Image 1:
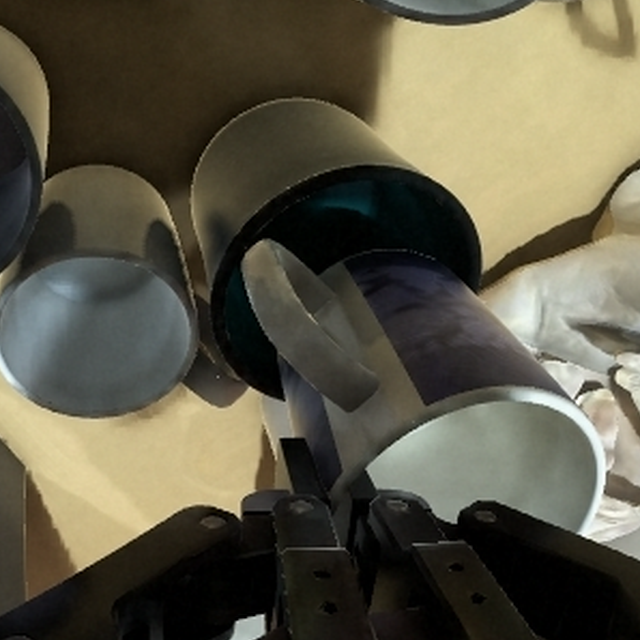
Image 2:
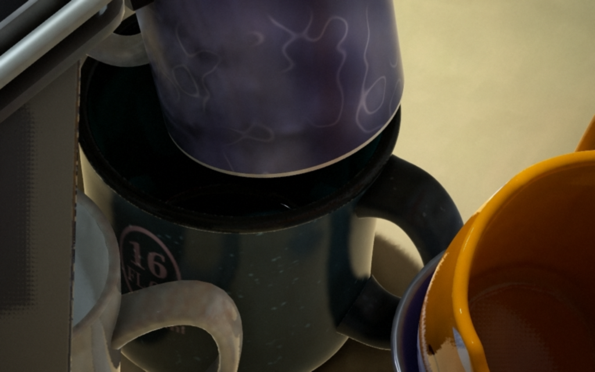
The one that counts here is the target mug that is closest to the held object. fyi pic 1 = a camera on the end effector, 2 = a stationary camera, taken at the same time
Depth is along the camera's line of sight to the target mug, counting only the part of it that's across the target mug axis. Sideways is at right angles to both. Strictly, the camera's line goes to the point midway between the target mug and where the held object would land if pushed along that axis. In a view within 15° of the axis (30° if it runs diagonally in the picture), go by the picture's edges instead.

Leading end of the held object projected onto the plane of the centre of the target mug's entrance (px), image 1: (371, 330)
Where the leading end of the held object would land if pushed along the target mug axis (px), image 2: (282, 119)
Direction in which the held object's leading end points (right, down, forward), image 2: [0.15, 0.73, 0.66]

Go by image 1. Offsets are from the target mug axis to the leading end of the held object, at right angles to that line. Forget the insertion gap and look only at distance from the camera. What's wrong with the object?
Too far from the camera.
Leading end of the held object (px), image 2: (283, 96)
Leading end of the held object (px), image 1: (380, 348)
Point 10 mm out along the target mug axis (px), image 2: (239, 79)
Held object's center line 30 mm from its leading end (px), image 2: (268, 20)
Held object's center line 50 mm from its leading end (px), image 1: (421, 426)
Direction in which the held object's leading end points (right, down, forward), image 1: [0.03, -0.51, 0.86]
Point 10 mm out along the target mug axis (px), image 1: (364, 319)

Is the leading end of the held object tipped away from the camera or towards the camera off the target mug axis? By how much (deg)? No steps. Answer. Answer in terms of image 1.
Away, 13°

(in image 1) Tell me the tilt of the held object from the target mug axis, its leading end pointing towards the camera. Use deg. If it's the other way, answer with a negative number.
-13
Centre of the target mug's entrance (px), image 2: (238, 101)
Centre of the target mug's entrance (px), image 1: (355, 303)
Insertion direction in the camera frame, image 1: [-0.09, -0.66, 0.75]

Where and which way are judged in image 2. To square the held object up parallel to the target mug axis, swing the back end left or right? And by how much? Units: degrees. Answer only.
Right, 12°

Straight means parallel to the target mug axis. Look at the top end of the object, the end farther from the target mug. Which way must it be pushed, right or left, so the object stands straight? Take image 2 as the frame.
Right
